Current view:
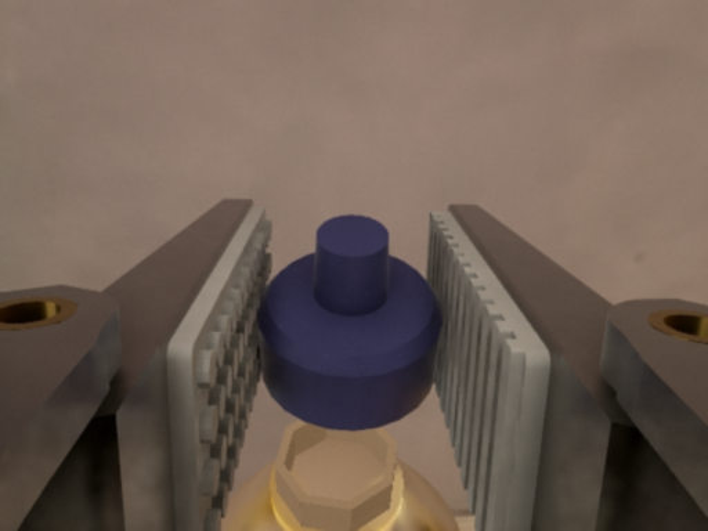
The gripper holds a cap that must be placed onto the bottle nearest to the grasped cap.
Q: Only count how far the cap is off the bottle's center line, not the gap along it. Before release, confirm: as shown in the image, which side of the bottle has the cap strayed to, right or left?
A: Right

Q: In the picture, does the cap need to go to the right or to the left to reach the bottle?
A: It needs to go to the left.

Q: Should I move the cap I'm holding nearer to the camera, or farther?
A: I should move it nearer.

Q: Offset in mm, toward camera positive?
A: -2 mm
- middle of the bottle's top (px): (337, 454)
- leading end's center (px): (348, 360)
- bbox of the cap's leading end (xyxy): [260, 303, 435, 431]
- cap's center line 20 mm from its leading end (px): (352, 248)
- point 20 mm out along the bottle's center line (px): (337, 367)
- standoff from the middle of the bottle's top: 2.0 cm
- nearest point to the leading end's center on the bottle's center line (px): (337, 369)
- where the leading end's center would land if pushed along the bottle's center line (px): (347, 445)
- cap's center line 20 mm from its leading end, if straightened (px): (350, 248)
